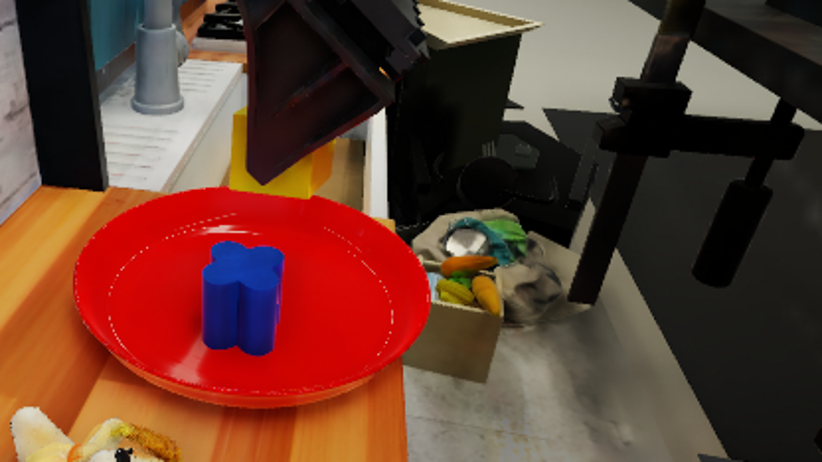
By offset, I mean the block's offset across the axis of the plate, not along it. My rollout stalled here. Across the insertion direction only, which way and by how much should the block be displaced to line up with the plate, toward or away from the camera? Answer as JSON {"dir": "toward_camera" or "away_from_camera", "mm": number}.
{"dir": "toward_camera", "mm": 9}
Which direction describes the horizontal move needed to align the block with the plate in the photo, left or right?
Left
